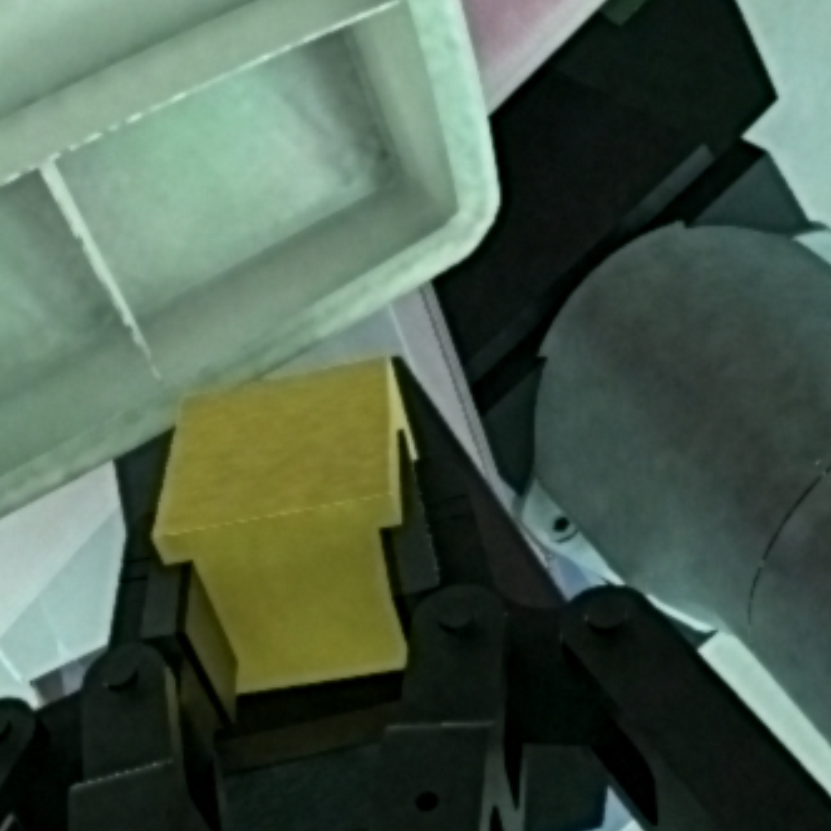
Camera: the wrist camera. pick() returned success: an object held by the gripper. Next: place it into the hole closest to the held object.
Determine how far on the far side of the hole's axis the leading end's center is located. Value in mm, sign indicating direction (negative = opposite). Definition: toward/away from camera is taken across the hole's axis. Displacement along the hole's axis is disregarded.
-2

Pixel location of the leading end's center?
[335, 602]

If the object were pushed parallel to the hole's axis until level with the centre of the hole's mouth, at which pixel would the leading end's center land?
[340, 650]

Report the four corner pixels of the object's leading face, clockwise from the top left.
[244, 550], [433, 516], [442, 662], [227, 696]

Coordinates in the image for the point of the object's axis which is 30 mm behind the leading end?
[286, 466]

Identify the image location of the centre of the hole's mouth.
[298, 648]

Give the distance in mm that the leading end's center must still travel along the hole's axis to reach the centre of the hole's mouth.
11 mm

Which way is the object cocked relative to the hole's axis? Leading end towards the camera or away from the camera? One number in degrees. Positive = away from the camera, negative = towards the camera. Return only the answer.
4

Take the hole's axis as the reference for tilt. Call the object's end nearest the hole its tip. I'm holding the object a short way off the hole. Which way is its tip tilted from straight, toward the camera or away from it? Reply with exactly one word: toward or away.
away

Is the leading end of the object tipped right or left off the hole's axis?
right

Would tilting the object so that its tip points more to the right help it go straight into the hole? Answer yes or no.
no

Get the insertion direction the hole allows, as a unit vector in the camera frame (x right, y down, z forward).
[0.06, 0.84, 0.53]

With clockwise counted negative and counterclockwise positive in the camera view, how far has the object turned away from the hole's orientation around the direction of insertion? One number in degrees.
-17°

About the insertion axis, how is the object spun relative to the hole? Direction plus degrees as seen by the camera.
CW 17°
